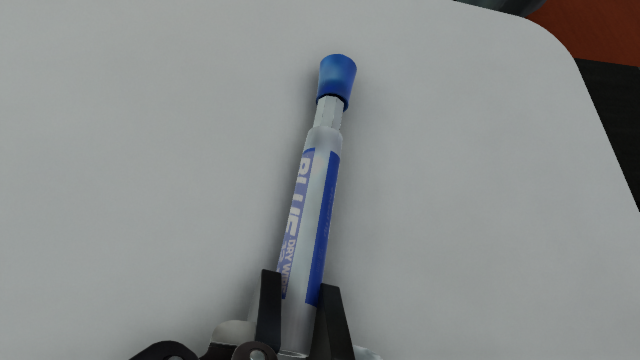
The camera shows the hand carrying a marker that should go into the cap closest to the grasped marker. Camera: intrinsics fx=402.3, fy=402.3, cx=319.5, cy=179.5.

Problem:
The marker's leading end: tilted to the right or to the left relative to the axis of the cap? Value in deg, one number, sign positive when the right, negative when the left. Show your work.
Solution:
Leading end at (331, 104)
50 mm back along its center line: (313, 197)
If it were straight, that would be at (314, 197)
The difference has a component of 1.0 px to the left
At about 2.41 px/mm, that's 1.0 / 2.41 = 0.4 mm
Its rear end leans asin(0.4 / 50) = 0° that way
Final answer: 0

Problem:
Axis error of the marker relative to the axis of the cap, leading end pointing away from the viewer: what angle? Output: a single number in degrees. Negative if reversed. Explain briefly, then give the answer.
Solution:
If it were straight, the marker would be seen about 50° from end-on
It's seen about 50° from end-on
Its rear end leans 50 - 50 = 0°
Final answer: 0
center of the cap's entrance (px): (332, 103)
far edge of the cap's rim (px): (330, 113)
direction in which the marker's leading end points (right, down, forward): [0.16, -0.86, 0.49]
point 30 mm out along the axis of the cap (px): (322, 155)
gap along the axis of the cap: 0.7 mm
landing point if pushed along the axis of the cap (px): (331, 103)
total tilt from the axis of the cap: 1°
